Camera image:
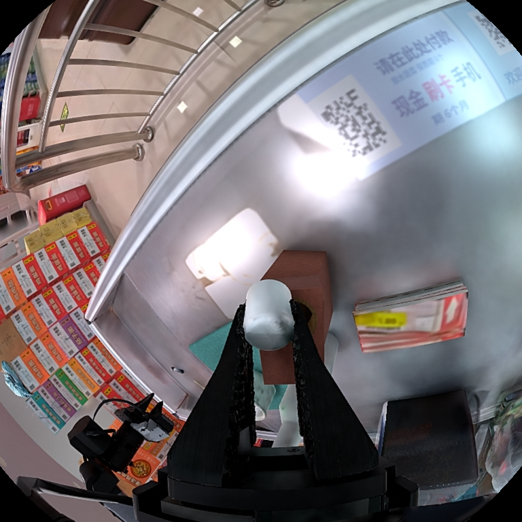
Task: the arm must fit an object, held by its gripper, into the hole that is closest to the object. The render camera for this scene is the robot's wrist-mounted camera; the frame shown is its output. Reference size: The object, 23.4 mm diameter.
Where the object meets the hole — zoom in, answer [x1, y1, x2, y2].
[190, 190, 380, 380]
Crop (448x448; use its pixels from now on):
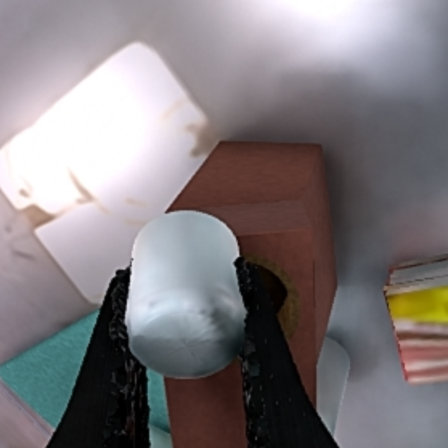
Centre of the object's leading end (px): [185, 255]
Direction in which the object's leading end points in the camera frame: [0.03, -0.47, 0.88]
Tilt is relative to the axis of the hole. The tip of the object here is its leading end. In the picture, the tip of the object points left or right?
left
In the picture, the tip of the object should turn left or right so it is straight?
right
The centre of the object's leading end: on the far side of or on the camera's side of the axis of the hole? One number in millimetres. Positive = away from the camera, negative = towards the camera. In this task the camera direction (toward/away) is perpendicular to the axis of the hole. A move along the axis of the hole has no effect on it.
-13.8
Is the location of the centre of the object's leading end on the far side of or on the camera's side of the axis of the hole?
Camera's side
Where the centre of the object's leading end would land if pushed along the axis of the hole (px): [189, 245]
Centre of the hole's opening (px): [238, 311]
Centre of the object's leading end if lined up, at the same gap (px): [237, 323]
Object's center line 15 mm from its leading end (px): [185, 300]
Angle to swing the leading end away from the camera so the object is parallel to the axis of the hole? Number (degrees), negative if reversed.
18
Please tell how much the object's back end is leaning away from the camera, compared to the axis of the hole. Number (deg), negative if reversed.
18
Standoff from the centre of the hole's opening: 7.3 mm
